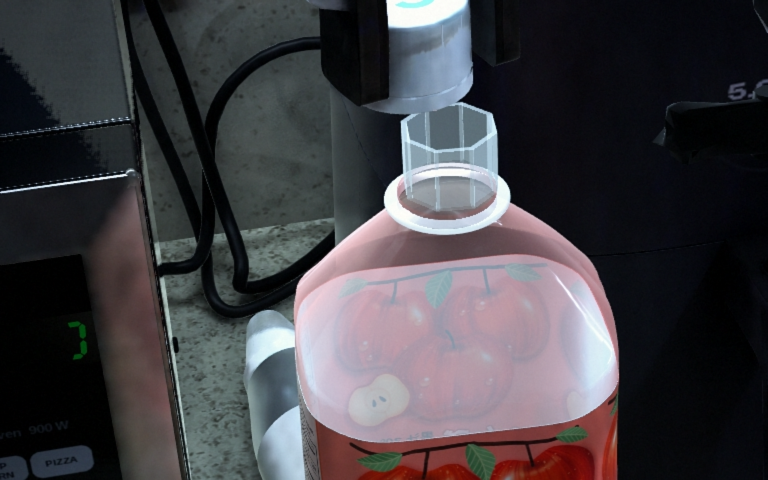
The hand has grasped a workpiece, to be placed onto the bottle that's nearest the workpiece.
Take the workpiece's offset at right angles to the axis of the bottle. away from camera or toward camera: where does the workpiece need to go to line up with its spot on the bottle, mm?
away from camera, 12 mm
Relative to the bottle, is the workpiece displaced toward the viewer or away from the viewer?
Toward the viewer
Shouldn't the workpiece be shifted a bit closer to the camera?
No
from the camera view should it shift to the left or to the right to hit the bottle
to the right
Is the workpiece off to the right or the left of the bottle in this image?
The left
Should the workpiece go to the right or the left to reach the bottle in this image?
The right
